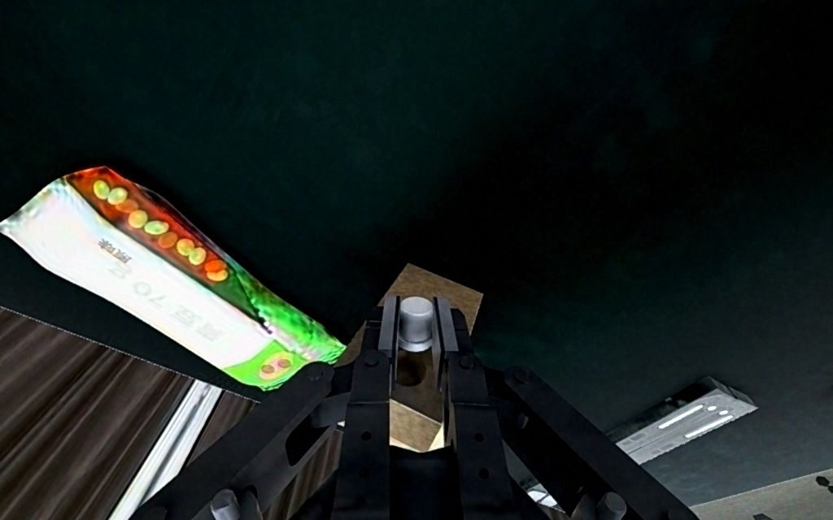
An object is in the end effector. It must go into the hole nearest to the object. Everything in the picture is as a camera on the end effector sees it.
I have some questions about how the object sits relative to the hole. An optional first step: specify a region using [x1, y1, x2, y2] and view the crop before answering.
[340, 280, 480, 420]
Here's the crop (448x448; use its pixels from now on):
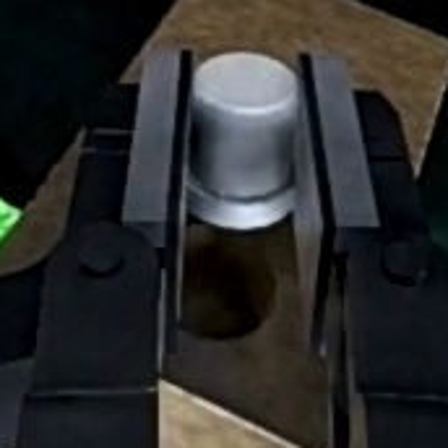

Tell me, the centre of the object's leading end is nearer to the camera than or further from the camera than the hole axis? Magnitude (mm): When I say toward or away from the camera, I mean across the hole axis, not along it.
further, 7.7 mm

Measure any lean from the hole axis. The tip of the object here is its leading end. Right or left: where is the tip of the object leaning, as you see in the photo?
right

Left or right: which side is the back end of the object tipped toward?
Left

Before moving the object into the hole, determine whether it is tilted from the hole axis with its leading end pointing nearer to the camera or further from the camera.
nearer

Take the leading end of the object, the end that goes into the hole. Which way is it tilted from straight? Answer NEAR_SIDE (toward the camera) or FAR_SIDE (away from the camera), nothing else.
NEAR_SIDE

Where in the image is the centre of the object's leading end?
(236, 187)

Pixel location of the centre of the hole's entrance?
(212, 279)

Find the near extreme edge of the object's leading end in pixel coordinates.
(221, 228)

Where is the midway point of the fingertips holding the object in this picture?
(242, 131)

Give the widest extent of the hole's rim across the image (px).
135 px

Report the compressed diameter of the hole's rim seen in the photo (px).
112 px

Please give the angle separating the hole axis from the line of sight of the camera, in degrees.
37 degrees

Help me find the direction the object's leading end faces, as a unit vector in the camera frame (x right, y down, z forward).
[-0.07, 0.90, 0.44]

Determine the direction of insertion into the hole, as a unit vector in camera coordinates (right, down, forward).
[-0.22, 0.78, 0.58]

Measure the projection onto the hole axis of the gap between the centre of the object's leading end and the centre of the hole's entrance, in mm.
12.1 mm

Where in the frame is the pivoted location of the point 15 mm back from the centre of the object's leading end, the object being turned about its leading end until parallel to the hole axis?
(260, 117)

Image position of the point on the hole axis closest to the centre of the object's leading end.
(229, 228)

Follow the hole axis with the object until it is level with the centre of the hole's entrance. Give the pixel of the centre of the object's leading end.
(219, 238)
